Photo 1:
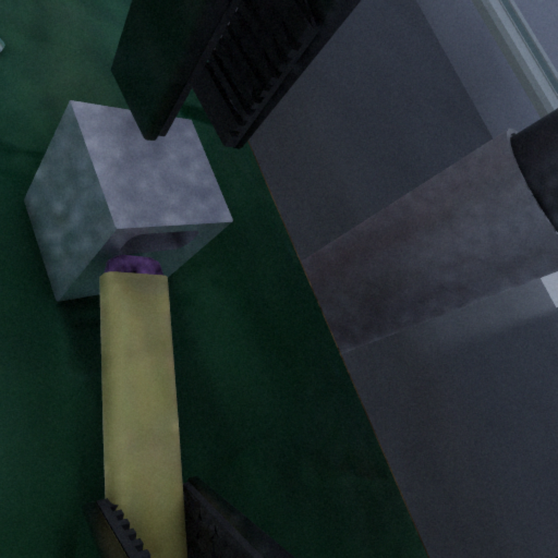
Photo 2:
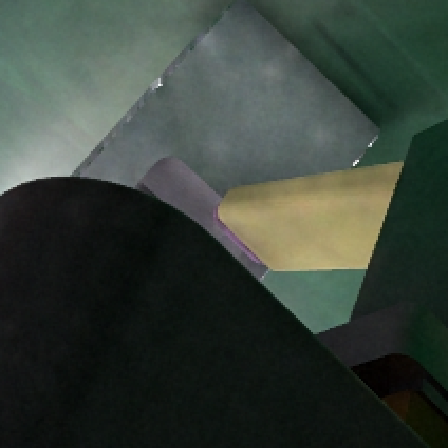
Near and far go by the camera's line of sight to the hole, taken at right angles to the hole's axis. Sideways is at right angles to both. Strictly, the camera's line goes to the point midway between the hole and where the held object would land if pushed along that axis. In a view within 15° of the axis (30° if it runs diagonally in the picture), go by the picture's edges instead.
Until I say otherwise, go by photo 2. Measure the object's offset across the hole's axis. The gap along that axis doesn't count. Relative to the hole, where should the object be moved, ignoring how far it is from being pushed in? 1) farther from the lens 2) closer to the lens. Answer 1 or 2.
2
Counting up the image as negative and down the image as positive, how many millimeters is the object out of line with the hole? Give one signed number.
+7 mm
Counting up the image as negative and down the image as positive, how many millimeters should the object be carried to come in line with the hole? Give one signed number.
-7 mm
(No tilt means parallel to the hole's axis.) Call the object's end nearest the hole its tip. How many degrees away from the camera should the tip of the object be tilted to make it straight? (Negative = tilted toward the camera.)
13°
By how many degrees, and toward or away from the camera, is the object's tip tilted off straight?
13 degrees, toward the camera.
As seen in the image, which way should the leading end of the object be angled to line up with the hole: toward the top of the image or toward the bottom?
bottom
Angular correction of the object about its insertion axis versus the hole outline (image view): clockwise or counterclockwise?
clockwise
